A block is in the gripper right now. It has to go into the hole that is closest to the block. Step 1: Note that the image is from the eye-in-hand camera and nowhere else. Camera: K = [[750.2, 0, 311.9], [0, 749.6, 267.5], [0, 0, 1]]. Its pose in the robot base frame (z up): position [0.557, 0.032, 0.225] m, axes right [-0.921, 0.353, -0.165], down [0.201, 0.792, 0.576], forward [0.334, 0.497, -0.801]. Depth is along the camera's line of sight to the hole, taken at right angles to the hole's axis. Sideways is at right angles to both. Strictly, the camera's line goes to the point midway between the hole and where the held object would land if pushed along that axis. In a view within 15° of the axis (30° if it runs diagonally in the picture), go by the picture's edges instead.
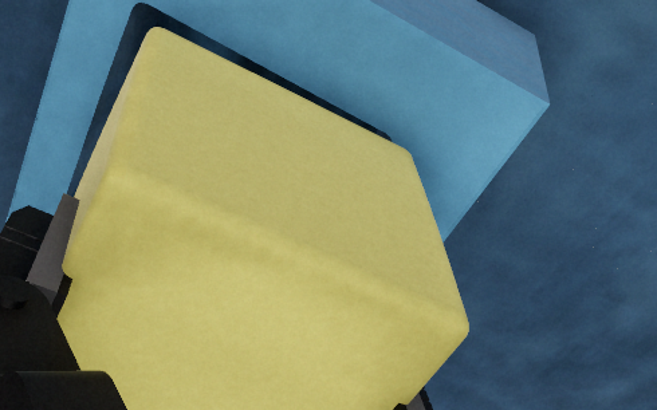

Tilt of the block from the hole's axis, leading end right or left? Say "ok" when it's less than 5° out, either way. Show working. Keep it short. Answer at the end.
Leading end at (227, 200)
50 mm back along its center line: (216, 325)
If it were straight, that would be at (165, 321)
The difference has a component of 46.4 px right
At about 4.82 px/mm, that's 46.4 / 4.82 = 9.6 mm
Its tail end leans asin(9.6 / 50) = 11° that way, so its leading end points left
So: left

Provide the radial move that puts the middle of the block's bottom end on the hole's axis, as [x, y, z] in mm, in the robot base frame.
[5.2, -2.8, 0.0]

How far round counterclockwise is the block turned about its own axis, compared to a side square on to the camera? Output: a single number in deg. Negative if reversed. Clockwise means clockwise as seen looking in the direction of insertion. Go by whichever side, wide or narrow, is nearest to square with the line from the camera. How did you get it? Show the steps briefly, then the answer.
Across its leading end, its midline runs from (97, 144) to (342, 250)
Square to the camera, that would run from (89, 188) to (358, 212)
So it's rolled about 21° clockwise
So: -21

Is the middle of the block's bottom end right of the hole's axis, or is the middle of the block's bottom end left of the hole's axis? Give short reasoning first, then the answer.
Leading end at (227, 200), hole at (215, 178)
Gap along the axis ≈ 9.9 mm
Pushed straight in, it lands at (236, 182)
Its miss has a component of 20.4 px right
Scale that way ≈ 3.71 px/mm
Offset = 20.4 / 3.71 = 5.5 mm
So: right

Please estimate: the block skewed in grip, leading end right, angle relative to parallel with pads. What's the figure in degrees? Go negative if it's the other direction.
0

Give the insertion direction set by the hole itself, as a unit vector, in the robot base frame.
[0.00, 0.00, -1.00]

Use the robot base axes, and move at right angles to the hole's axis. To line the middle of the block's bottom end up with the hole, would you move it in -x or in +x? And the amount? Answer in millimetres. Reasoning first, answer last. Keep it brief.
Move right ≈ -5.5 mm, along [-0.66, 0.75, 0.00]
Move away from the camera ≈ 2.1 mm, along [0.75, 0.66, 0.00]
x: -5.5 × -0.66 + 2.1 × 0.75 = 5.2 mm
So: +x, 5.2 mm

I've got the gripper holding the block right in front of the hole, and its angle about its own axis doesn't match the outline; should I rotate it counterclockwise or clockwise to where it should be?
Rotate it 2° counterclockwise.

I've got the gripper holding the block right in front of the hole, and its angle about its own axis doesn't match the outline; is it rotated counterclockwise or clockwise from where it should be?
It's rotated 2° clockwise from where it should be.

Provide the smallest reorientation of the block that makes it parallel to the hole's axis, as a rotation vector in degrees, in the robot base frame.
[5, 11, 0]

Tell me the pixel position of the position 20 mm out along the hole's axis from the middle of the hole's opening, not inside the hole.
(194, 216)

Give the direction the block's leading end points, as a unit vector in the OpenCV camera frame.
[-0.05, -0.59, 0.81]

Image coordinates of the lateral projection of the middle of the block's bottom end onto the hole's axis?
(205, 196)

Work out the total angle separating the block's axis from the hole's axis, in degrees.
12°
